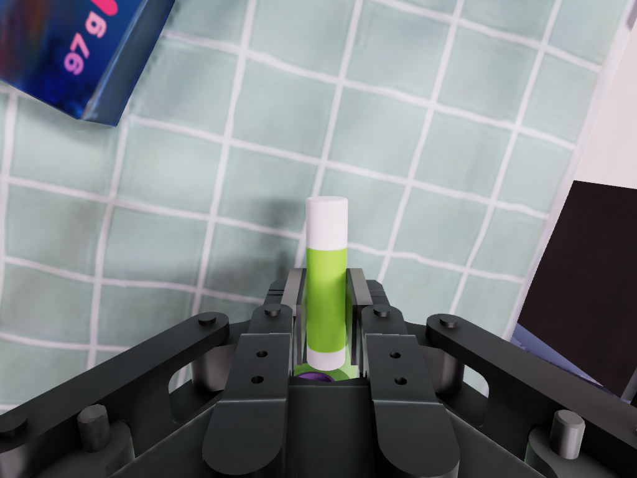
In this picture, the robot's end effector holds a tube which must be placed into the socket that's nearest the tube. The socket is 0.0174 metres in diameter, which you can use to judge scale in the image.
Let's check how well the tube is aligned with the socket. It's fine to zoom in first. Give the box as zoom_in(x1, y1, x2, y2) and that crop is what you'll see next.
zoom_in(210, 250, 430, 470)
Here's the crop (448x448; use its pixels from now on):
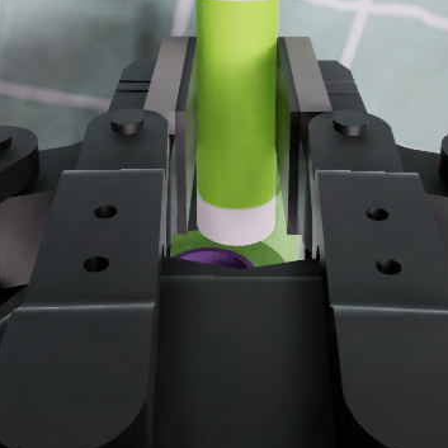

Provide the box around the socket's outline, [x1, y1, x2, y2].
[165, 251, 251, 304]

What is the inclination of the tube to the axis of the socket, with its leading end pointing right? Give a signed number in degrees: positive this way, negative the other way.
0

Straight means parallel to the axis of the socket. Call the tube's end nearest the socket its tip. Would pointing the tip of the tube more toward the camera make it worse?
Yes

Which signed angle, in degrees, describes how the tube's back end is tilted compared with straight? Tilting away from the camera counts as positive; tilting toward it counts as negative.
+2°

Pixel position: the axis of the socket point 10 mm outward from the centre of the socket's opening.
[208, 233]

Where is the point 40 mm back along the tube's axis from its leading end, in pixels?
[236, 43]

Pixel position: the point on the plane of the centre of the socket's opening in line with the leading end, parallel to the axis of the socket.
[235, 256]

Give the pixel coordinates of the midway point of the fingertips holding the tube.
[237, 95]

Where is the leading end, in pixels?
[235, 225]

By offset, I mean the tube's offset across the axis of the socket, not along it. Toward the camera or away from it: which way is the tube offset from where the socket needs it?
Away

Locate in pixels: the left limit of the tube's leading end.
[196, 225]

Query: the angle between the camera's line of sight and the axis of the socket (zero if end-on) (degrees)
54°

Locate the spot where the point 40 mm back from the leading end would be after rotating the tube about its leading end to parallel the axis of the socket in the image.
[237, 46]

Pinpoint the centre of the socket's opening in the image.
[208, 276]
